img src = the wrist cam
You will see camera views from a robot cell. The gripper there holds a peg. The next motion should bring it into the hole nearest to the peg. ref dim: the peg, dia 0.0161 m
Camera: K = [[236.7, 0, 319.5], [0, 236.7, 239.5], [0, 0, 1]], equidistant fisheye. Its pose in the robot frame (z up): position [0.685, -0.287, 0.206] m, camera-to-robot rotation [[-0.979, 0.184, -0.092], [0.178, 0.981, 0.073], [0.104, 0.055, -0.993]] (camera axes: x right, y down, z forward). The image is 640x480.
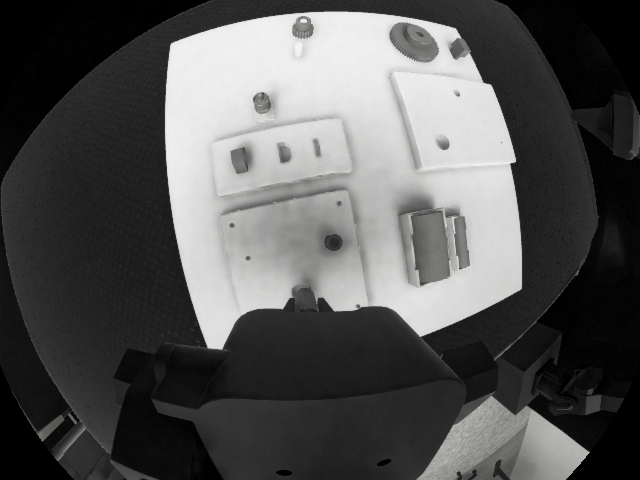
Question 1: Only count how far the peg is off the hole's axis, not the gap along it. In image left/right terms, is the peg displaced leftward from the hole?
No
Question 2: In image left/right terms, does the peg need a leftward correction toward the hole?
Yes
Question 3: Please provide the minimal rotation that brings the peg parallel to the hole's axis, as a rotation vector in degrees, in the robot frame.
[0, 0, 0]
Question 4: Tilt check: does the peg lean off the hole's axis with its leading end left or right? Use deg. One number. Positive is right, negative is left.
0
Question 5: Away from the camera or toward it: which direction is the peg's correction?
Toward the camera.
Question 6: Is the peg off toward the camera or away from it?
away
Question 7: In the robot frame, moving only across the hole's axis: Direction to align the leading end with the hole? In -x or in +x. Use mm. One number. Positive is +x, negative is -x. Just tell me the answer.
1.8
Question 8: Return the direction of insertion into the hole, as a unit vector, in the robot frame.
[0.00, 0.00, -1.00]
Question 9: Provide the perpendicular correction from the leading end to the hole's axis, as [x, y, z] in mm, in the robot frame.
[1.8, -3.2, 0.0]
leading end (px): (304, 296)
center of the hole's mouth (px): (301, 292)
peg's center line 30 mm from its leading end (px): (306, 309)
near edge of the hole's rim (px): (300, 282)
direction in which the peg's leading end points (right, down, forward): [-0.10, -0.06, 0.99]
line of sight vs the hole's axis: 16 degrees
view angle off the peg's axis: 17 degrees
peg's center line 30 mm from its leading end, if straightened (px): (306, 309)
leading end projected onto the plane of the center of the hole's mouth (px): (304, 295)
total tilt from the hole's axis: 0 degrees
